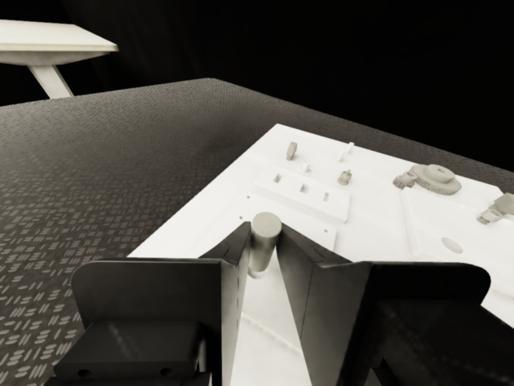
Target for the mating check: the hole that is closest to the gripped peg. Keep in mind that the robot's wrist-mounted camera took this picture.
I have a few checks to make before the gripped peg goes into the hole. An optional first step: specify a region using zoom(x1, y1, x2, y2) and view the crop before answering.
zoom(210, 210, 310, 310)
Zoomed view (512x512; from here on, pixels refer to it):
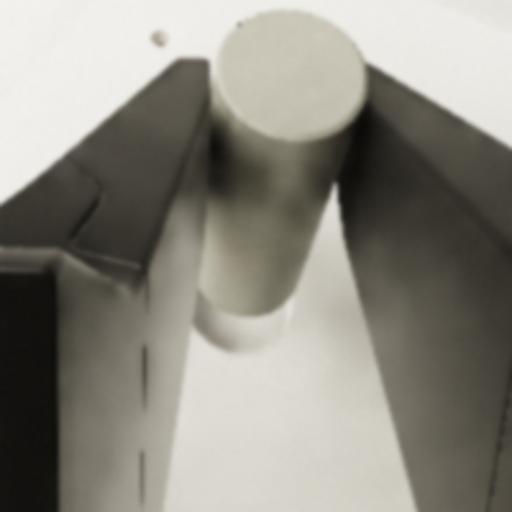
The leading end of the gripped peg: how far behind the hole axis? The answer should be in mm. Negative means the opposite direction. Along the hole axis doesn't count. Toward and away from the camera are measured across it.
-2.1
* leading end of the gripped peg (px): (246, 260)
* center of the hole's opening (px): (239, 295)
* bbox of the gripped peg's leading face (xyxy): [191, 207, 301, 319]
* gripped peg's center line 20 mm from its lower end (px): (261, 197)
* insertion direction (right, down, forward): [-0.08, 0.70, 0.70]
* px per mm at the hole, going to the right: 6.2
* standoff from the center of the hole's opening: 18.3 mm
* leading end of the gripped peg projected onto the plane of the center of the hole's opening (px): (236, 308)
